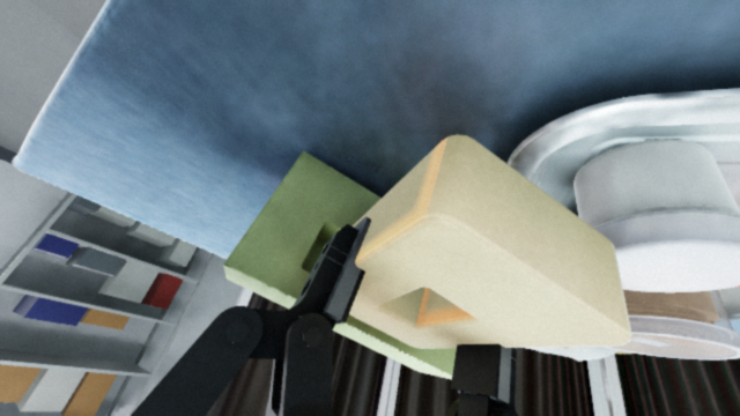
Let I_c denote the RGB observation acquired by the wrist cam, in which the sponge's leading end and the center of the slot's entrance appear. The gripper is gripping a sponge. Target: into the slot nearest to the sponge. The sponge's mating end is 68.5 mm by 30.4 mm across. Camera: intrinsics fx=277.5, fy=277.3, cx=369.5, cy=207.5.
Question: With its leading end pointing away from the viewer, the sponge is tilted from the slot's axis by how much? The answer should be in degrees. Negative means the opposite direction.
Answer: -3.9
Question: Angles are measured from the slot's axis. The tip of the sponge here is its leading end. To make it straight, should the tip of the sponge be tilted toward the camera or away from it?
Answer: The tip should be tilted 3.9° away from the camera.
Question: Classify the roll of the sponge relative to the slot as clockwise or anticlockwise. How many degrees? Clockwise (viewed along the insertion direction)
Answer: 0.0 degrees
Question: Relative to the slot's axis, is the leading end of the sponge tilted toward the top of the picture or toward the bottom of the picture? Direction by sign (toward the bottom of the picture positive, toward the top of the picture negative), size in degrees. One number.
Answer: +1.0
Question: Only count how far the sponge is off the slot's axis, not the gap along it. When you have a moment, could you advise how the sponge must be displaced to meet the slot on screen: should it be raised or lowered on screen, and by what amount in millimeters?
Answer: Raised, 14.2 mm
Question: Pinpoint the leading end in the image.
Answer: (373, 296)
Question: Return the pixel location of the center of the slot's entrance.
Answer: (366, 271)
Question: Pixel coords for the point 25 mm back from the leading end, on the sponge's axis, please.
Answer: (397, 288)
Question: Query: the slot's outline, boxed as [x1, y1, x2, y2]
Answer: [299, 220, 421, 323]
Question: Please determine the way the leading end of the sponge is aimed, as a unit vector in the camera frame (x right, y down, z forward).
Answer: [-0.45, 0.40, 0.80]
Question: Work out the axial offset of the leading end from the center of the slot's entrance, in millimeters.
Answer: 4.3
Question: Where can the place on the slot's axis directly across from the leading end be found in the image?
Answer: (369, 270)
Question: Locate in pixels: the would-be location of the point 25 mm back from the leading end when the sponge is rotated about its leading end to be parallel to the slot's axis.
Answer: (394, 290)
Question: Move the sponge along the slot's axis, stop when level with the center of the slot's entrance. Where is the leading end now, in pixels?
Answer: (370, 296)
